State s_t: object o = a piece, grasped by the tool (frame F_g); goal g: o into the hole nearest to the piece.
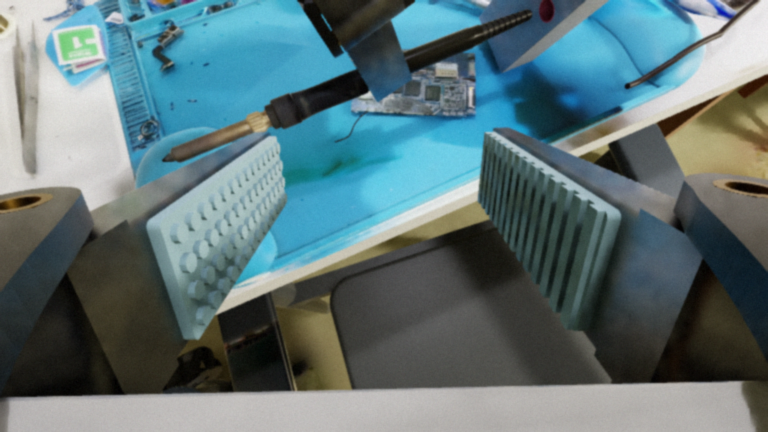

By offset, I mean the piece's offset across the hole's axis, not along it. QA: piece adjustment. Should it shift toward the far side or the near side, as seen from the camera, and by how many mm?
Near side, 6.9 mm

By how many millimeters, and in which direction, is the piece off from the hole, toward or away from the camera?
6.9 mm away from the camera

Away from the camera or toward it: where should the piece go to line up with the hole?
Toward it
